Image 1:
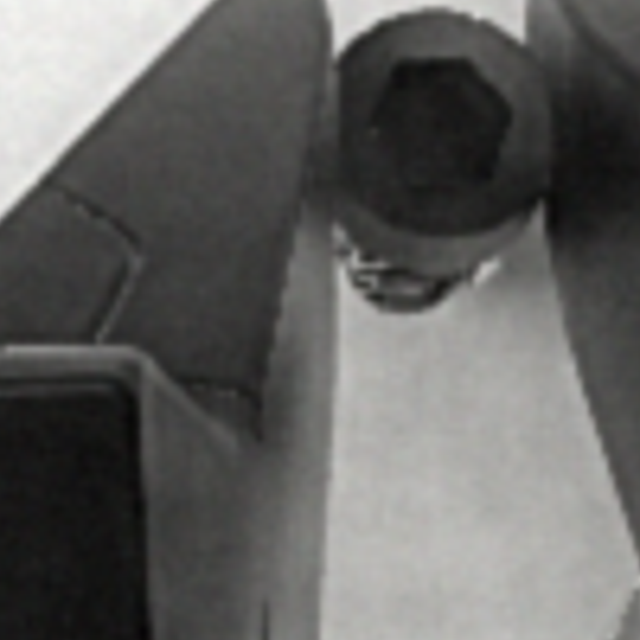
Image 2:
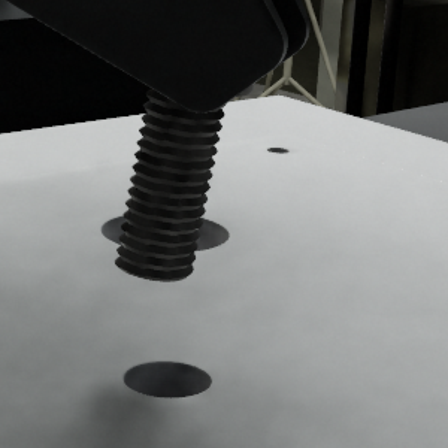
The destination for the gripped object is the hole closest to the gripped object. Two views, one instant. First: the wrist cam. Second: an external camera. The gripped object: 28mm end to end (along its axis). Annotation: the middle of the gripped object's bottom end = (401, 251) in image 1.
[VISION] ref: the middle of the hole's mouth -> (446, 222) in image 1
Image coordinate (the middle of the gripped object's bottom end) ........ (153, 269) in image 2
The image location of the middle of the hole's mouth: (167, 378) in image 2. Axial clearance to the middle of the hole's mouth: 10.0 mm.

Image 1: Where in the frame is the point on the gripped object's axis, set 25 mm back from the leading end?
(435, 137)

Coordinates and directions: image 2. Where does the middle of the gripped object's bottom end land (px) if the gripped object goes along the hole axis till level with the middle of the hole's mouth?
(149, 357)

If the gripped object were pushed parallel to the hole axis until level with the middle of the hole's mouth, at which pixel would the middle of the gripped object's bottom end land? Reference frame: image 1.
(382, 268)

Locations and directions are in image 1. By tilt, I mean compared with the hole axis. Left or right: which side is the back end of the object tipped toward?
Left

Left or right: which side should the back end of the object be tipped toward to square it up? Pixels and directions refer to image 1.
Right

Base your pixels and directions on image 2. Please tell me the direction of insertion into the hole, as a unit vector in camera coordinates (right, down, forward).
[-0.08, 0.95, 0.31]

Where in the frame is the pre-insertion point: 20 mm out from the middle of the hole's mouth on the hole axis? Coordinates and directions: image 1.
(497, 179)

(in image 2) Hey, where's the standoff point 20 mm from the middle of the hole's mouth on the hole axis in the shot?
(177, 192)

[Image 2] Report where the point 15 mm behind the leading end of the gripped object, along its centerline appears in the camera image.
(180, 130)

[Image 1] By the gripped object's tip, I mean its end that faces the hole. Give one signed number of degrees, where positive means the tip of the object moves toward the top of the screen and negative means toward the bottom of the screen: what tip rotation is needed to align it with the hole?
7.3

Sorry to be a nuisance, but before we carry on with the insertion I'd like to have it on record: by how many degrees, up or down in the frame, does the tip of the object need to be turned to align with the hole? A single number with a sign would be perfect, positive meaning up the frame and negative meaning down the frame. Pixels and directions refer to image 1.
+7.3°

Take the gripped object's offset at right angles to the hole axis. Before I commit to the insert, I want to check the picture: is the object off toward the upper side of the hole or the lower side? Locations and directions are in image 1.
It's off toward the lower side in the picture.

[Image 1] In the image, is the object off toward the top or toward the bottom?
Bottom

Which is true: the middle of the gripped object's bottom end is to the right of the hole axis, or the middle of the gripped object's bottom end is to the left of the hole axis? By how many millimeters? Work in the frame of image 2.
left, 2 mm

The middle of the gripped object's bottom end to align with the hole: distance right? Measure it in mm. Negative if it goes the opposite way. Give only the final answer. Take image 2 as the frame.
2
